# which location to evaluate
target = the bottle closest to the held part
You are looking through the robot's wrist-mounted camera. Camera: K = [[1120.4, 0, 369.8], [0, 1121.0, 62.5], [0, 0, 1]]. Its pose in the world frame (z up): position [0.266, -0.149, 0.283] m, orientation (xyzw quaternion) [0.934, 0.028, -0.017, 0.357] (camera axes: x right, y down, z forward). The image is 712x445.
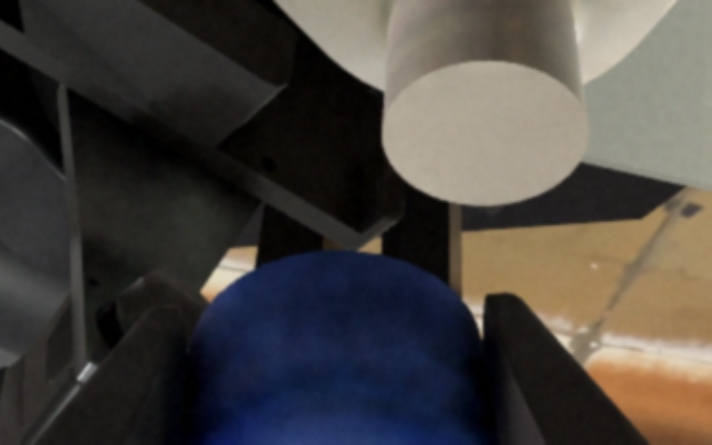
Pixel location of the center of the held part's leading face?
[336, 362]

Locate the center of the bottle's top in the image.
[484, 137]

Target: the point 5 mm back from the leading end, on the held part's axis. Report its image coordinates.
[337, 403]

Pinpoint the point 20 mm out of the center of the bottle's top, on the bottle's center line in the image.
[489, 275]

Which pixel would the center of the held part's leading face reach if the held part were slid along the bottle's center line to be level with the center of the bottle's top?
[356, 128]

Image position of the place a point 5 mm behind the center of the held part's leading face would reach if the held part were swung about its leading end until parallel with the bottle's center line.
[332, 409]

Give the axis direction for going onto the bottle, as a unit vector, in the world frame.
[0.00, 0.00, -1.00]

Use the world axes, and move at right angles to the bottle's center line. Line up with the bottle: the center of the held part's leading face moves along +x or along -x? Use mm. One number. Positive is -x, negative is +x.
-15

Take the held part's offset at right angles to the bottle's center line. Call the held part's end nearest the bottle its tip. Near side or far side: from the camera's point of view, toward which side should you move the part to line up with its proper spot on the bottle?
Far side

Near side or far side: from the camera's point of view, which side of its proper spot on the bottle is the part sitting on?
Near side

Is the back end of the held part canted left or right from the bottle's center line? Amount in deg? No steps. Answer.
Right, 5°

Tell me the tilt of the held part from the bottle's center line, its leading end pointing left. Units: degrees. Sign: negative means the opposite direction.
5

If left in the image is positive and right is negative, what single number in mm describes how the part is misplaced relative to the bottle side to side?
+15 mm

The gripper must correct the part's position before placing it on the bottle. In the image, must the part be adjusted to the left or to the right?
To the right

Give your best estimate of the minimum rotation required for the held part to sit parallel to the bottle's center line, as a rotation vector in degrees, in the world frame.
[11, -5, 0]

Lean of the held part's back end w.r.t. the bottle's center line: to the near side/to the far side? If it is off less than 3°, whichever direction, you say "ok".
Near side

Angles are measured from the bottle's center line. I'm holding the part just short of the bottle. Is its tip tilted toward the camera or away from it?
Away from the camera.
